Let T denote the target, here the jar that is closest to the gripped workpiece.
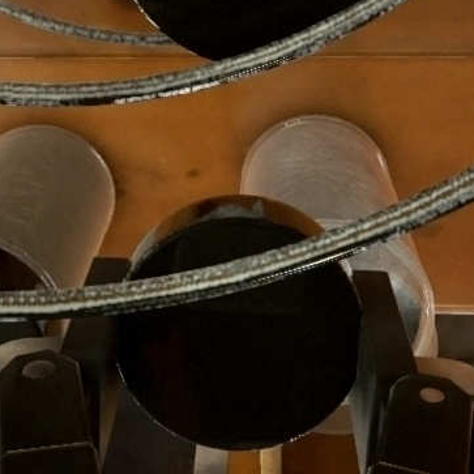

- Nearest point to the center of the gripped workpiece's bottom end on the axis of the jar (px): (341, 378)
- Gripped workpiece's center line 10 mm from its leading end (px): (238, 332)
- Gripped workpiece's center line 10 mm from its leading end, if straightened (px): (237, 336)
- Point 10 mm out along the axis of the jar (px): (341, 379)
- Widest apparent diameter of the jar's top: 201 px
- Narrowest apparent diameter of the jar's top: 175 px
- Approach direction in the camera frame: [0.05, -0.27, 0.96]
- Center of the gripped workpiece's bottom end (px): (238, 306)

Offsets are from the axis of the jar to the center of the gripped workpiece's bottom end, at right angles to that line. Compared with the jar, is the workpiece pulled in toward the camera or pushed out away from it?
Pulled in

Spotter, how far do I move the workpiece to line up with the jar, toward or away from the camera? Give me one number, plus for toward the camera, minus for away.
-16 mm
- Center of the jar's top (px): (337, 349)
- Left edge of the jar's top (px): (237, 352)
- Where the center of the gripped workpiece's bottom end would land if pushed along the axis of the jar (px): (240, 281)
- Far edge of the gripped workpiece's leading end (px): (245, 414)

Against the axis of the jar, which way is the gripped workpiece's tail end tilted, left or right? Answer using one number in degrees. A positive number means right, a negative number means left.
1

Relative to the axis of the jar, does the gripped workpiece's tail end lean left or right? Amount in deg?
Right, 1°

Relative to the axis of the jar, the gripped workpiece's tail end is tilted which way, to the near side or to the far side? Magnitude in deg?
Near side, 5°

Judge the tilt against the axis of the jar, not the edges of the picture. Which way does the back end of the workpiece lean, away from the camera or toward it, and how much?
Toward the camera, 5 degrees.
